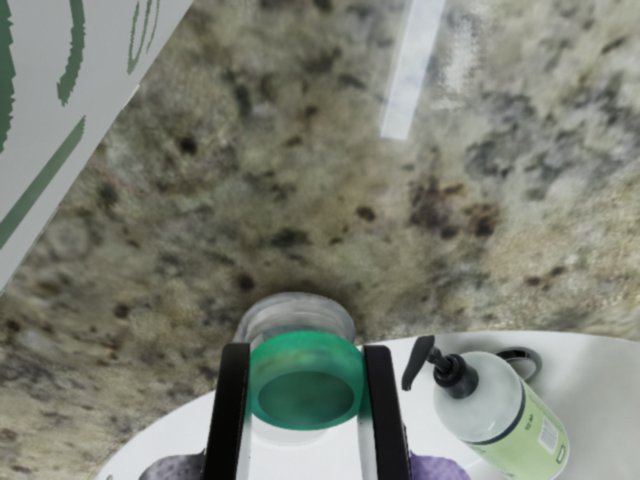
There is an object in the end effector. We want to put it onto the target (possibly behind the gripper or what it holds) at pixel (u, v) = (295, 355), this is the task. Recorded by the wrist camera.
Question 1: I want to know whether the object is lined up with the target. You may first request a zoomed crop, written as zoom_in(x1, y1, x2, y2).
zoom_in(220, 210, 440, 430)
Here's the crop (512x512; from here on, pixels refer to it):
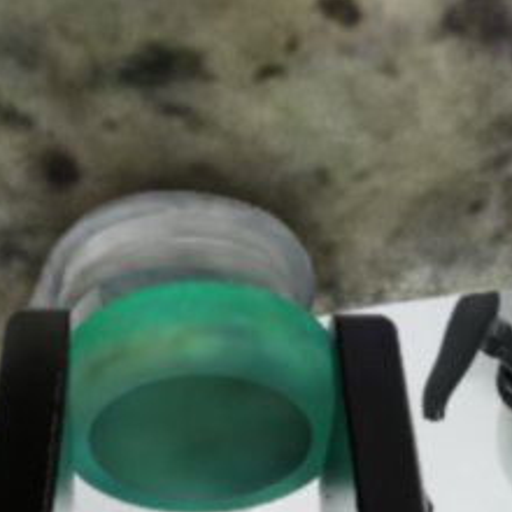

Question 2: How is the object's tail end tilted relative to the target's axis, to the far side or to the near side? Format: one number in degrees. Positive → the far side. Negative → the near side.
0

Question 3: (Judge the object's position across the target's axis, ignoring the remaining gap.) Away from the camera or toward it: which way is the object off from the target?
away

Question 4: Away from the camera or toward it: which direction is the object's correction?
Toward the camera.
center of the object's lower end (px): (200, 369)
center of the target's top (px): (176, 339)
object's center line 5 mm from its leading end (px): (200, 408)
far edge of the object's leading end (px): (198, 446)
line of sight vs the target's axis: 53°
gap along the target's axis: 3 mm
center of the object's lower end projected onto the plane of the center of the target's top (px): (200, 349)
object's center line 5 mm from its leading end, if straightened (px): (200, 408)
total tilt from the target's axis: 1°
